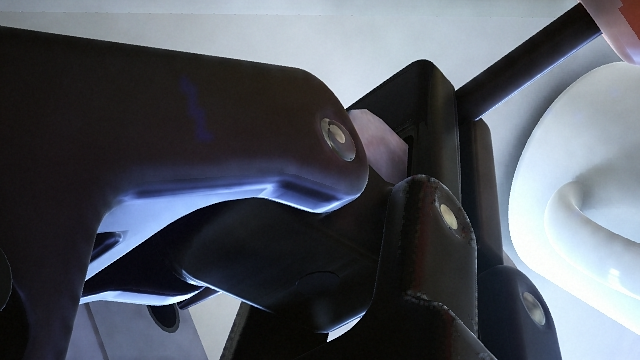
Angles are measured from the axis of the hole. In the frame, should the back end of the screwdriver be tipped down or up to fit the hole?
down
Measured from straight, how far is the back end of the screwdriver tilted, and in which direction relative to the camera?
6°, toward the camera
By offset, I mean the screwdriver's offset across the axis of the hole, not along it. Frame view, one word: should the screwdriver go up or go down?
up
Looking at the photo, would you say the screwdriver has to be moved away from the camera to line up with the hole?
No
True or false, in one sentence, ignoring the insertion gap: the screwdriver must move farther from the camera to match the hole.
False, it must not move farther from the camera.
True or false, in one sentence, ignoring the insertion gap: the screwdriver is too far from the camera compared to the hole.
True, it is too far from the camera.
